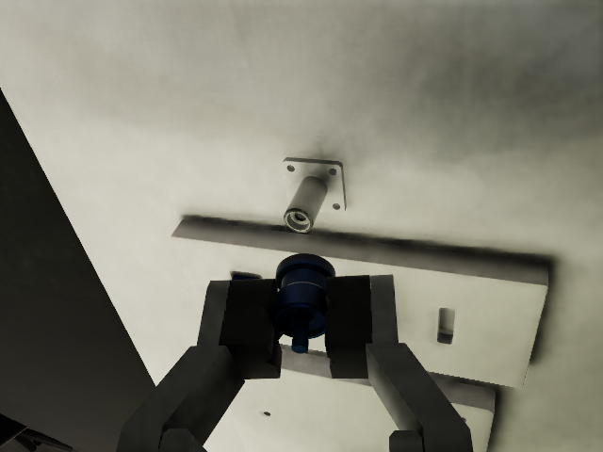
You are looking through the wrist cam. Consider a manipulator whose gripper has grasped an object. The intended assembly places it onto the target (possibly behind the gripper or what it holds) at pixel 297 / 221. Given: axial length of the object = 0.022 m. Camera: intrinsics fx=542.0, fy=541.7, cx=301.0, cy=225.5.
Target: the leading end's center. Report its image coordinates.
[306, 272]
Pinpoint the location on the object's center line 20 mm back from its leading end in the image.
[300, 342]
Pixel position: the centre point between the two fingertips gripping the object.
[304, 286]
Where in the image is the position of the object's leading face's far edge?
[297, 291]
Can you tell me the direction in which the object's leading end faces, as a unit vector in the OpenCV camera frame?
[0.07, -0.67, 0.74]
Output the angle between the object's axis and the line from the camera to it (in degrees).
47°
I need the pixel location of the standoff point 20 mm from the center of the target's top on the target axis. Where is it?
[272, 274]
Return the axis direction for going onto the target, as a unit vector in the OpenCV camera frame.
[0.30, -0.65, 0.70]
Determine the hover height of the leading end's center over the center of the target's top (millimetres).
18.5 mm
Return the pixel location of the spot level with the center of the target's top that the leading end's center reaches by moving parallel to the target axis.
[326, 223]
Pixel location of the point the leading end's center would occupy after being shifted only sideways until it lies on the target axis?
[274, 270]
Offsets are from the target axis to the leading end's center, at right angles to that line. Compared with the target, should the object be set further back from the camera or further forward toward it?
Further back
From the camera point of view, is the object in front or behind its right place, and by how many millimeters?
In front, 3.9 mm
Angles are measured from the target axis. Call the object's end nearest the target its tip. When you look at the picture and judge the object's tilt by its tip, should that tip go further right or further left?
The tip should go further right.
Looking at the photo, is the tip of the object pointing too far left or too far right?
It's pointing too far left.
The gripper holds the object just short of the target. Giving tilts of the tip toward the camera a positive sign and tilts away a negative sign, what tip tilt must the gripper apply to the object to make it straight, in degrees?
+4°
